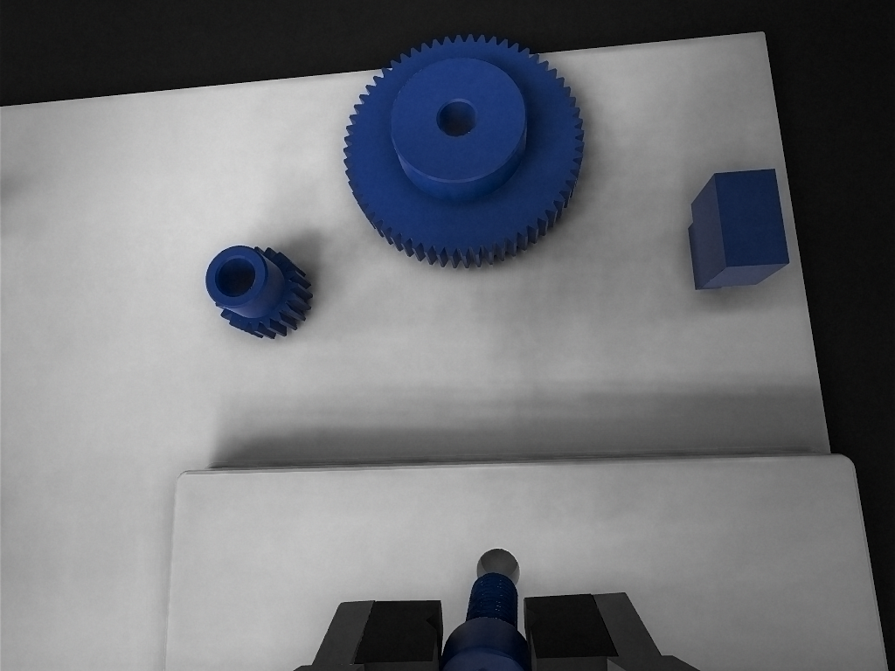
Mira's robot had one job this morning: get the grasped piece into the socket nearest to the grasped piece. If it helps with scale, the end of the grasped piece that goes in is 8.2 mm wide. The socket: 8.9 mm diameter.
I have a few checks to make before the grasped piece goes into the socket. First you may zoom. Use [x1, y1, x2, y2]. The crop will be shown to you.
[420, 491, 600, 671]
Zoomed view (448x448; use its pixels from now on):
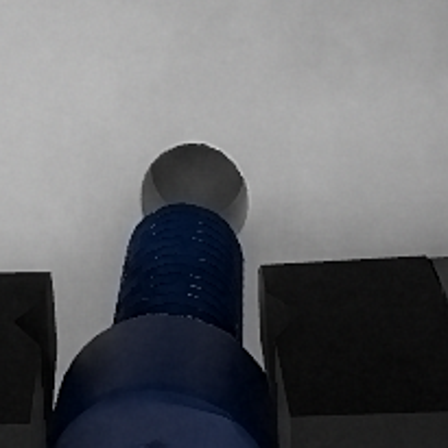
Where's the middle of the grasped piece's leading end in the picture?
(184, 257)
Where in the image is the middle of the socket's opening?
(194, 199)
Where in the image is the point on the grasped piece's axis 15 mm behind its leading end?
(173, 373)
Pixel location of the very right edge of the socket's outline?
(247, 200)
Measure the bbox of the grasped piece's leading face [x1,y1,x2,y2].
[126, 198, 244, 315]
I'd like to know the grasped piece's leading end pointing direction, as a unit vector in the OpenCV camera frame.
[0.13, -0.01, 0.99]
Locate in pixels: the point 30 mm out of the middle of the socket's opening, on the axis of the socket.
(185, 300)
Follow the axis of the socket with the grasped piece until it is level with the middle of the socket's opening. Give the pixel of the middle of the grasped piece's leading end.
(191, 191)
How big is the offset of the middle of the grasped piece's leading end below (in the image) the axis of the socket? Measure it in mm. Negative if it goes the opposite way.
-0.6
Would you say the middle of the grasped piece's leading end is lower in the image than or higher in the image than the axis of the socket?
higher
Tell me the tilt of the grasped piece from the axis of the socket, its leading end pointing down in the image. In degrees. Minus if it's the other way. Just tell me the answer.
-11.6
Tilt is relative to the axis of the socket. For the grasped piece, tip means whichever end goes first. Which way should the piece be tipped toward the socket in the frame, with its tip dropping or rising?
dropping
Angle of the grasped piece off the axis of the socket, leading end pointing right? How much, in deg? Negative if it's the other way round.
1.2
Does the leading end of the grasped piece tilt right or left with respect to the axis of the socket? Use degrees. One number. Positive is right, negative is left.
1.2
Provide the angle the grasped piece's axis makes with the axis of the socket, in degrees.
11.6
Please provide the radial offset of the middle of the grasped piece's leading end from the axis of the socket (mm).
0.7
